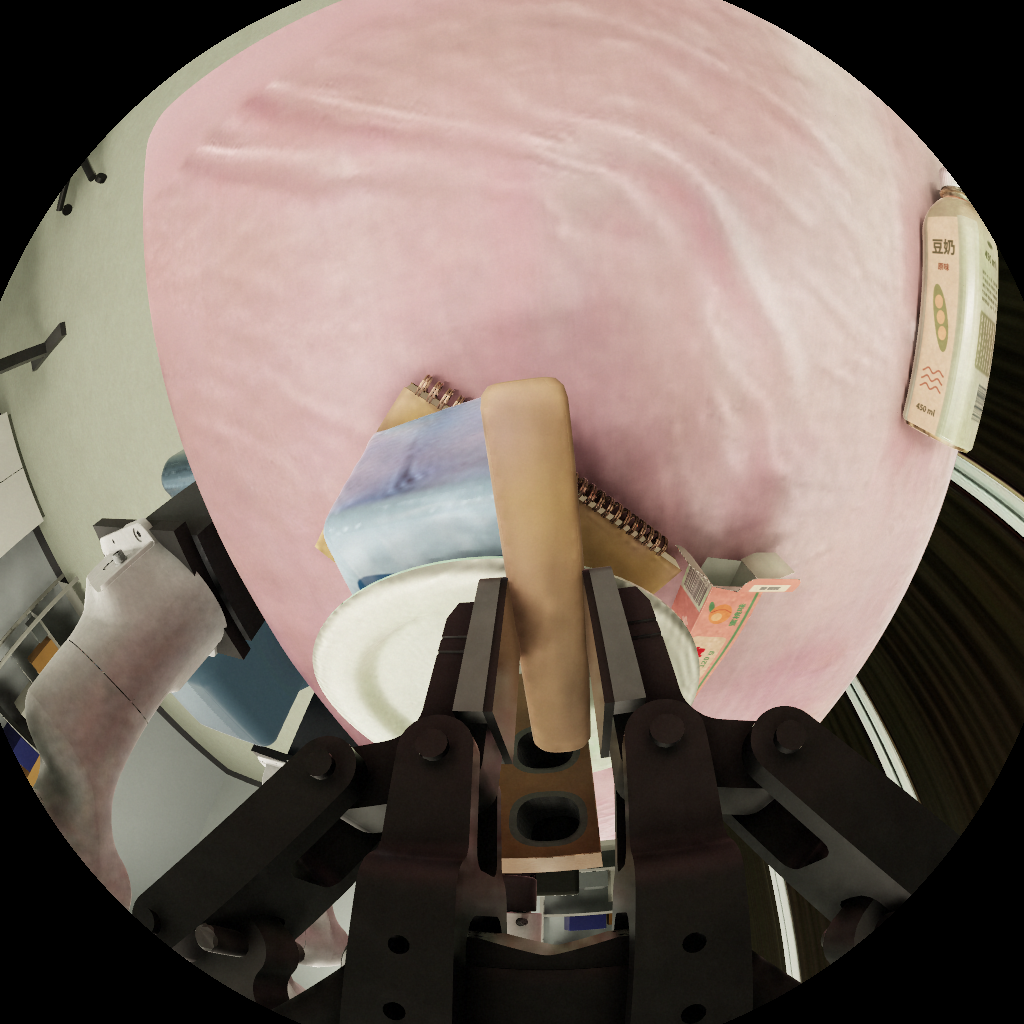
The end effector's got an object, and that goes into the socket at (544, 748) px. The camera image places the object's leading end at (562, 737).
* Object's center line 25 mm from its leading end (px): (556, 682)
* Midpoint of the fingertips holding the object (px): (549, 622)
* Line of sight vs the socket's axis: 26.3 degrees
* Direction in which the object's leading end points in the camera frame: [0.13, 0.95, 0.29]
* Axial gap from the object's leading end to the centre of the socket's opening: 0.0256 m
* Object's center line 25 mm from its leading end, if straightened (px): (551, 696)
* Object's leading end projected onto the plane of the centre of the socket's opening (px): (569, 766)
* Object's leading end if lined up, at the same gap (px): (533, 717)
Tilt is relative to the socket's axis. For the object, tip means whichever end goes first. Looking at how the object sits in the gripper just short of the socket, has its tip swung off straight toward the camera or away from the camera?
Its tip has swung 10.6° toward the camera.
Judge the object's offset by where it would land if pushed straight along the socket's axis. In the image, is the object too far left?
No
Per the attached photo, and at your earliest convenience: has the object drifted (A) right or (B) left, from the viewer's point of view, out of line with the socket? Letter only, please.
A
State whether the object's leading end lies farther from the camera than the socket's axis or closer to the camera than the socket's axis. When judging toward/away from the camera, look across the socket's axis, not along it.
Closer
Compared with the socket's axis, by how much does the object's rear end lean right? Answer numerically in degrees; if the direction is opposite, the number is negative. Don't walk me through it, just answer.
+6.0
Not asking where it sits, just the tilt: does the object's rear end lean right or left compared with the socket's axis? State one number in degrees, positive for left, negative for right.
-6.0
